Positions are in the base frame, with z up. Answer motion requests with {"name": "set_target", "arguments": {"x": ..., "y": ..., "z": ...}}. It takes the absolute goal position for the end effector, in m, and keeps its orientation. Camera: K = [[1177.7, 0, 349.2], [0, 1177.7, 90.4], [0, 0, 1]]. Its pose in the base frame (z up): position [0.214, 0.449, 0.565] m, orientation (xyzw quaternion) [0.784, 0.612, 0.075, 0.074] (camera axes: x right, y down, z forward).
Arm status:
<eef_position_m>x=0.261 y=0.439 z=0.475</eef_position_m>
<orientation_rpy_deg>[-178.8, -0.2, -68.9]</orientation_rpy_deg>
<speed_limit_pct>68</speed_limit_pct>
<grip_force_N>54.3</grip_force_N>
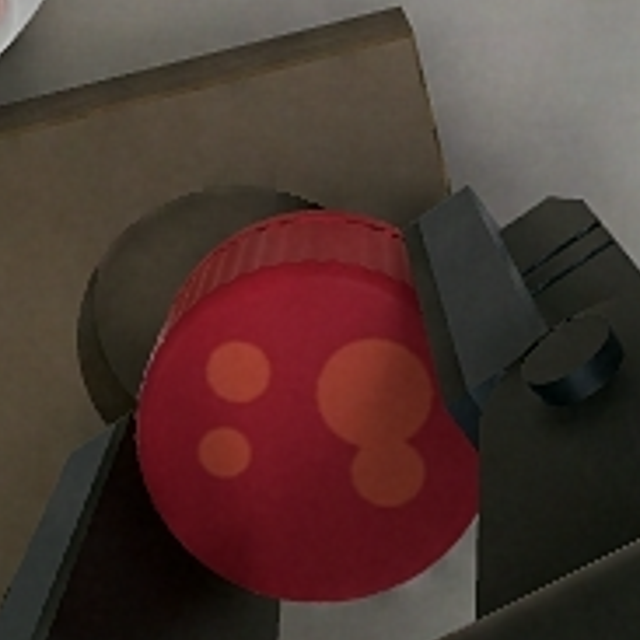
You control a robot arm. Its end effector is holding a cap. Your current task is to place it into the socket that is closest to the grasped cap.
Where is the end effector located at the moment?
x=0.261 y=0.439 z=0.475

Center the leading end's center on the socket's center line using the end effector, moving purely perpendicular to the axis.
{"name": "set_target", "arguments": {"x": 0.261, "y": 0.431, "z": 0.475}}

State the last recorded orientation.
[-178.8, -0.2, -68.9]
